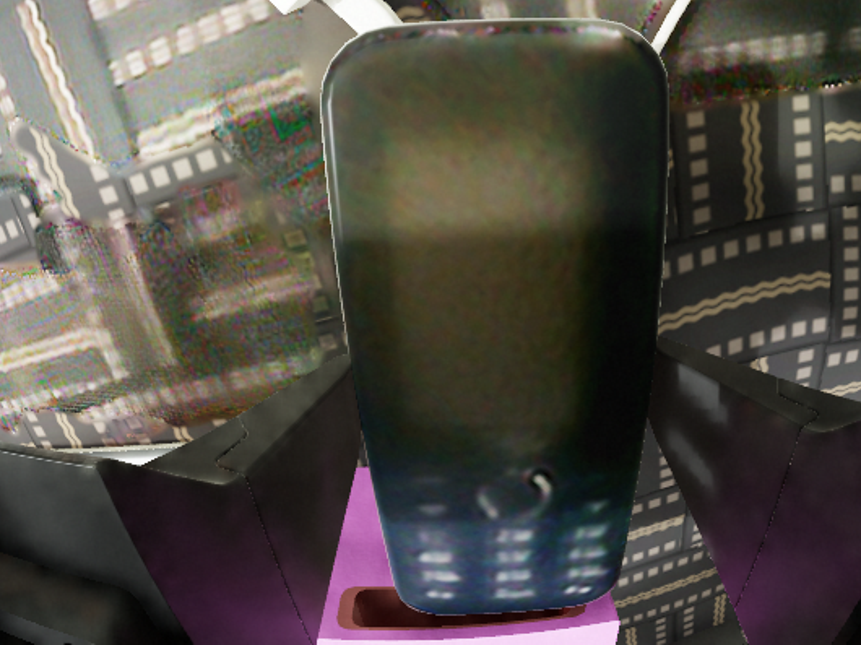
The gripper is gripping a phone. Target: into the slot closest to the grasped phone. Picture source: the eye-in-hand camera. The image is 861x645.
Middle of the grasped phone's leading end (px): (507, 598)
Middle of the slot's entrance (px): (460, 605)
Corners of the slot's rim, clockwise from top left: (356, 589), (564, 576), (573, 614), (350, 626)
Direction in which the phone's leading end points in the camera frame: [0.04, 0.95, 0.31]
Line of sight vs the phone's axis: 36 degrees
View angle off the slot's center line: 37 degrees
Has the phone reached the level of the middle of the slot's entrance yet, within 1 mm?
Yes
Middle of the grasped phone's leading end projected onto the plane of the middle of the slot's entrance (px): (507, 599)
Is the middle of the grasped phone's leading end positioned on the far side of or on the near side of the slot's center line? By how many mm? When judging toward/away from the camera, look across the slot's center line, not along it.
Far side, 1 mm
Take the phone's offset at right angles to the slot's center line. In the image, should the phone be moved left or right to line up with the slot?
Left
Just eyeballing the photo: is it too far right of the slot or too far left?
It's too far right.
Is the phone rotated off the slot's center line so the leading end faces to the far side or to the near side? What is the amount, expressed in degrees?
Far side, 2 degrees
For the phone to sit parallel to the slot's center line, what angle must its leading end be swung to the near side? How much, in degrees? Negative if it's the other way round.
2
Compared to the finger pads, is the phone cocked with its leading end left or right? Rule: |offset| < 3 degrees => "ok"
ok
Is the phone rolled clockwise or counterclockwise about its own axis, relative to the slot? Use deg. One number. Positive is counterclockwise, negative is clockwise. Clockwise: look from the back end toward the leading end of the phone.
-1
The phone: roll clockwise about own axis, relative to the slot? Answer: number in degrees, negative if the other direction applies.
1
